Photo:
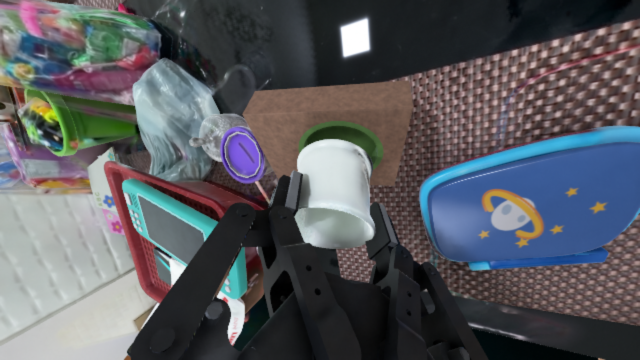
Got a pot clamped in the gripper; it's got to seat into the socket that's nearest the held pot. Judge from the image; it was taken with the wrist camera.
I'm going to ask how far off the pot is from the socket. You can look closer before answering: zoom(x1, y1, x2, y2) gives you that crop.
zoom(290, 110, 460, 280)
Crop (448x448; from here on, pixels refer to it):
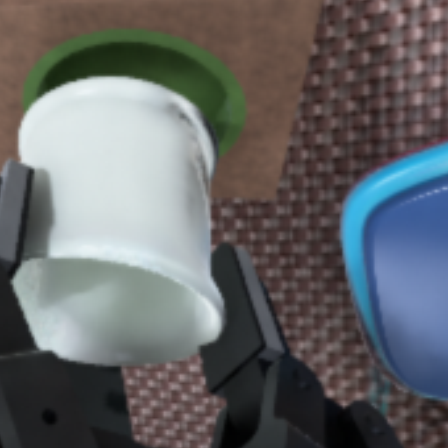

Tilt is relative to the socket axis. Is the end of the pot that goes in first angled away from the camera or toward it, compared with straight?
away

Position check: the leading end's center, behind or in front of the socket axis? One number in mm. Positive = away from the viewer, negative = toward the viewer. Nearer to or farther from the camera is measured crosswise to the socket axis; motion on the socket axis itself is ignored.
0

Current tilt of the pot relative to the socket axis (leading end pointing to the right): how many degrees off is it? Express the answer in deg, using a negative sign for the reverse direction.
-0.1

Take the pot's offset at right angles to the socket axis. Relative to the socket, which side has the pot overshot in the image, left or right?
Left
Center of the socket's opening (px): (130, 116)
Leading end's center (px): (117, 148)
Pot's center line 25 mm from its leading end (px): (109, 209)
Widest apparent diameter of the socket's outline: 196 px
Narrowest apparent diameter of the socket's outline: 130 px
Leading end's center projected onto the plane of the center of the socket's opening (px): (121, 114)
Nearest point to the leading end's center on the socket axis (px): (126, 150)
